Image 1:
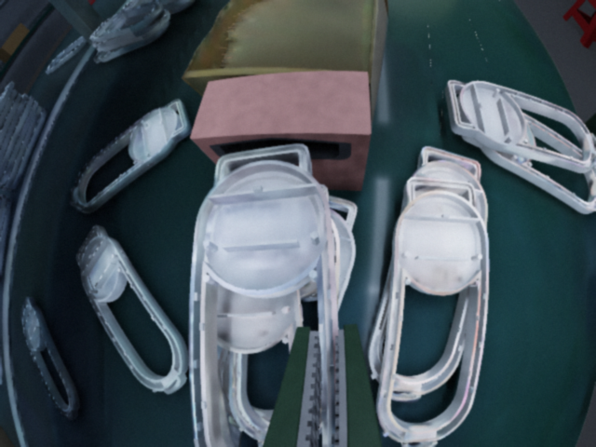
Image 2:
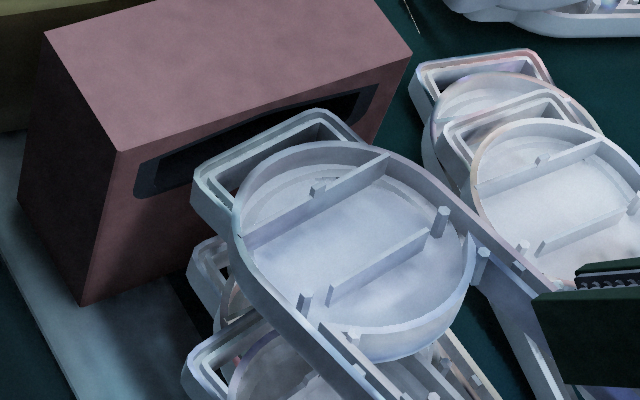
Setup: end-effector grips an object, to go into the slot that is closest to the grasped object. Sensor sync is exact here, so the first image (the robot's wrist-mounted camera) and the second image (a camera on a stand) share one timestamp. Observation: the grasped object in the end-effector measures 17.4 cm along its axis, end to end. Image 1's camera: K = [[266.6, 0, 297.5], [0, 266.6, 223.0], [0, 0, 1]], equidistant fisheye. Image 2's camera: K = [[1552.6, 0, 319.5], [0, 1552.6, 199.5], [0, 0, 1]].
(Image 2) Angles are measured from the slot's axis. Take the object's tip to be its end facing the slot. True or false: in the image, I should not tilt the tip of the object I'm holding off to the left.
True
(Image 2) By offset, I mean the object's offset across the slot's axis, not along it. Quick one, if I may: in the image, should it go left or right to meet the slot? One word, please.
right
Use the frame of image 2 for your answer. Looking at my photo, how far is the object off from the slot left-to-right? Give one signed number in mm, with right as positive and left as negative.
-3.5 mm
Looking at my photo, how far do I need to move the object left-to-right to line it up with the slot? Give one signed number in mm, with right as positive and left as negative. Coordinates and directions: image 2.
+3.5 mm
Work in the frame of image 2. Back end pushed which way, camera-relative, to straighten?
Away from the camera.
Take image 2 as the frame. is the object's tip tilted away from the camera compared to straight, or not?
yes
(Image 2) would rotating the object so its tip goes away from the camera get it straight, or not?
no
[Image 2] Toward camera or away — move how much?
6.2 mm away from the camera.
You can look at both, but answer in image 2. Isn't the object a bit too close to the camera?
Yes
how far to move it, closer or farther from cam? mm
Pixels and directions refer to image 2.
farther, 6.2 mm
